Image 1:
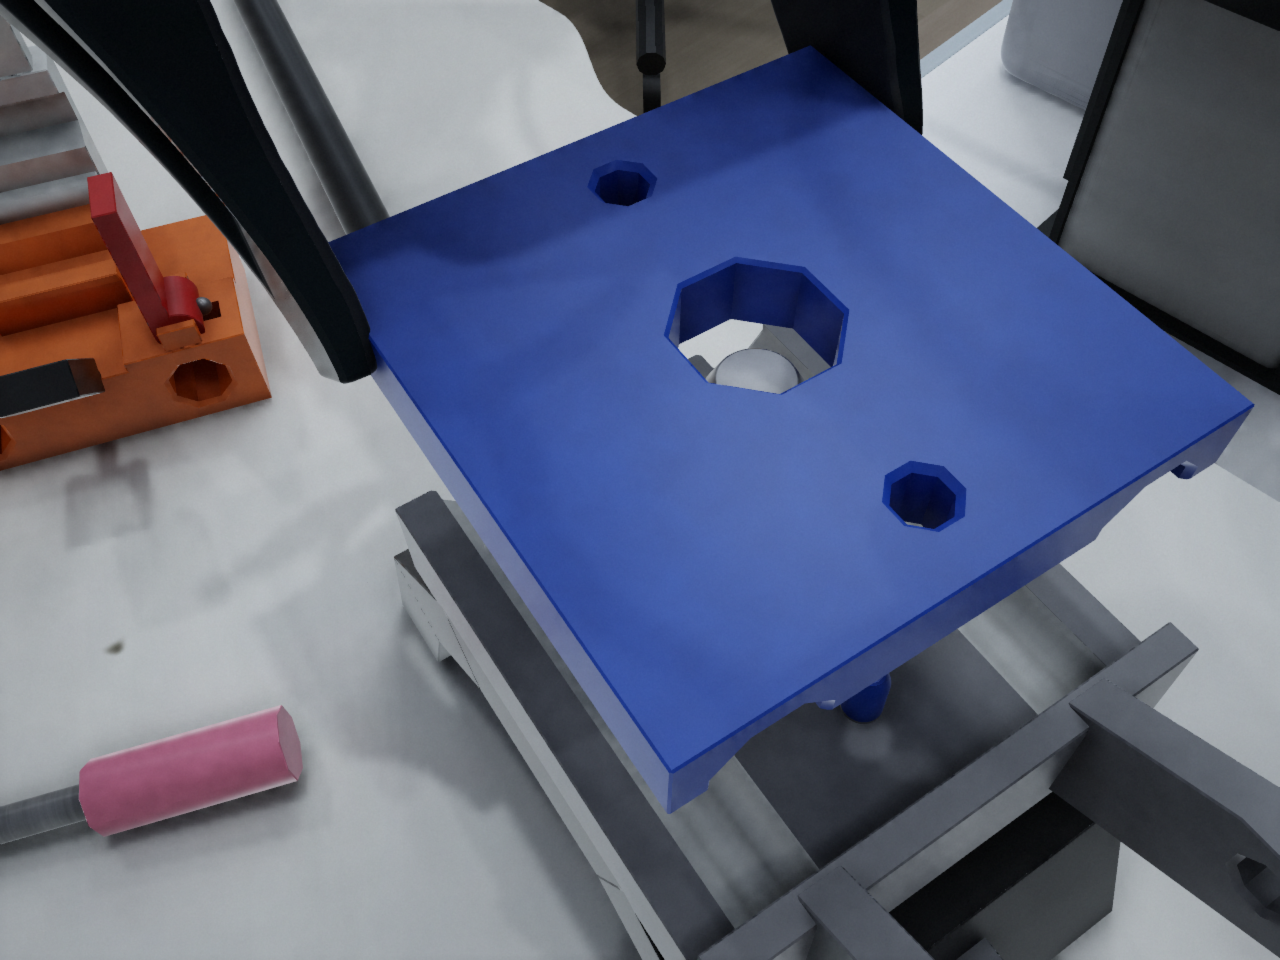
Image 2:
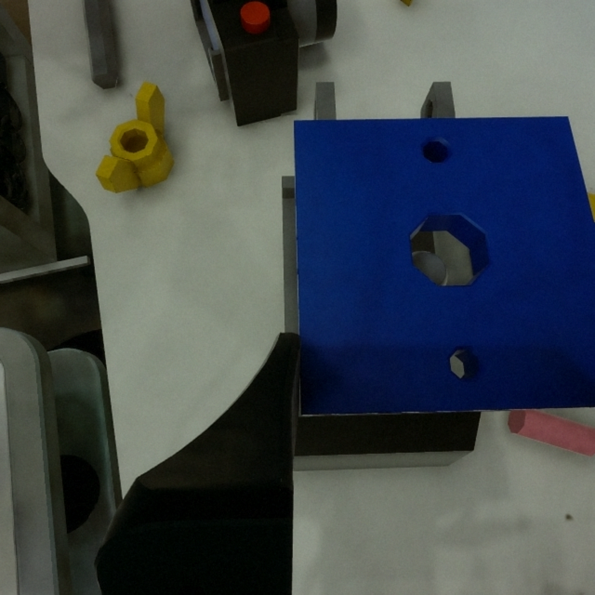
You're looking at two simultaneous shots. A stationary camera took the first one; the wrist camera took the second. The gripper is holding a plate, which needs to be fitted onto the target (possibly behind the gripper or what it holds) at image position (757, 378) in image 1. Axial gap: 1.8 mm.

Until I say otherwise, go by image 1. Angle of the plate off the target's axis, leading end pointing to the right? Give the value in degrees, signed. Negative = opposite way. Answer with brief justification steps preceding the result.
Leading end at [749, 383]
10 mm back along its center line: [755, 334]
If it were straight, that would be at [753, 333]
The difference has a component of 2.1 px to the right
At about 7.54 px/mm, that's 2.1 / 7.54 = 0.3 mm
Its top leans asin(0.3 / 10) = 2° that way, so its leading end points to the left
So: -2

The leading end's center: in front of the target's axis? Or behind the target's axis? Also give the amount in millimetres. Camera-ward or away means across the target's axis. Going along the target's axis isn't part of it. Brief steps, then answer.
Image 1: leading end at [749, 383], target at [757, 378]
Image 2: leading end at [436, 263], target at [427, 269]
Let g be the gap along the axis, d the offset away from image 1's camera, and s the offset to the right in image 1
s ≈ -1.0 mm
In image 1 it looks -0.7 mm out along the axis: 0.66 g + 0.75 d = -0.7
In image 2 it looks 3.1 mm out along the axis: 0.44 g - 0.89 d - 0.12 s = 3.1
Solving: g = 1.8 mm, d = -2.5 mm
So: in front, 2.5 mm

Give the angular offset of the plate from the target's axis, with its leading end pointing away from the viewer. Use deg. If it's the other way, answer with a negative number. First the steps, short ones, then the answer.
Leading end at [749, 383]
10 mm back along its center line: [755, 334]
If it were straight, that would be at [753, 333]
The difference has a component of 0.5 px toward the viewer
At about 5.49 px/mm, that's 0.5 / 5.49 = 0.1 mm
Its top leans asin(0.1 / 10) = 1° that way, so its leading end points away from the viewer
So: 1
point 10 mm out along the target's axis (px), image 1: [761, 329]
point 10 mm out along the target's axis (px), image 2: [438, 258]
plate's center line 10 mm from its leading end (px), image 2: [447, 251]
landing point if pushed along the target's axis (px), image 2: [434, 265]
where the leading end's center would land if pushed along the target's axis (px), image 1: [749, 391]

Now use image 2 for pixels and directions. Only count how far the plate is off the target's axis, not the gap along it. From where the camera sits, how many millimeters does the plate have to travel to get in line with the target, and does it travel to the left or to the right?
2.3 mm, to the left

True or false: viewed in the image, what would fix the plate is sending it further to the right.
False
